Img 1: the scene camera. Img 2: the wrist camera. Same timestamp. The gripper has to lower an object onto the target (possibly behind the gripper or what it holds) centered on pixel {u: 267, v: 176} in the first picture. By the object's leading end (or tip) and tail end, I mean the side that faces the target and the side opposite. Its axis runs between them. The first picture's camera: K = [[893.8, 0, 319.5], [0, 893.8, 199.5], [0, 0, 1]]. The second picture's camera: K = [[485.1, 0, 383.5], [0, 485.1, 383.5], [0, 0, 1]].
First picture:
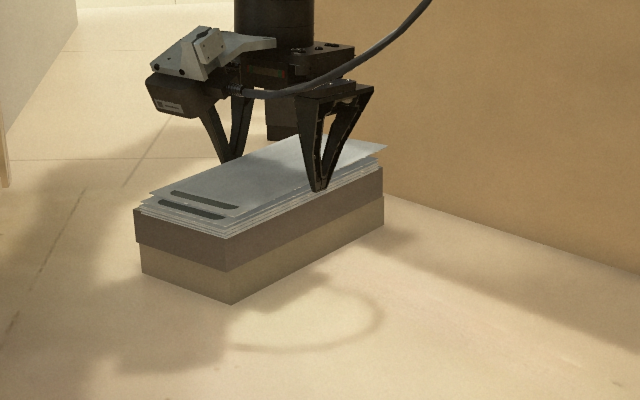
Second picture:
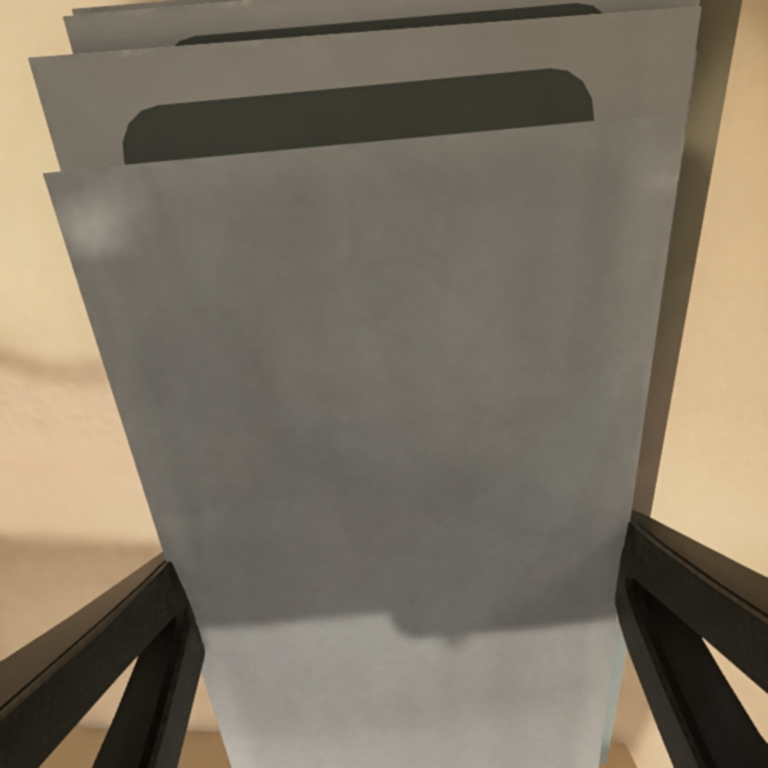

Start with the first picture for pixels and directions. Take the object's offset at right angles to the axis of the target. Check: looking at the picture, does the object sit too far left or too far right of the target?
Too far right
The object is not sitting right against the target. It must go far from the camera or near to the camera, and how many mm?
Near to the camera, by 0.9 mm.
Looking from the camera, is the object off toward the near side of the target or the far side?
Far side
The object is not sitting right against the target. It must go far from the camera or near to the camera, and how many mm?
Near to the camera, by 0.9 mm.
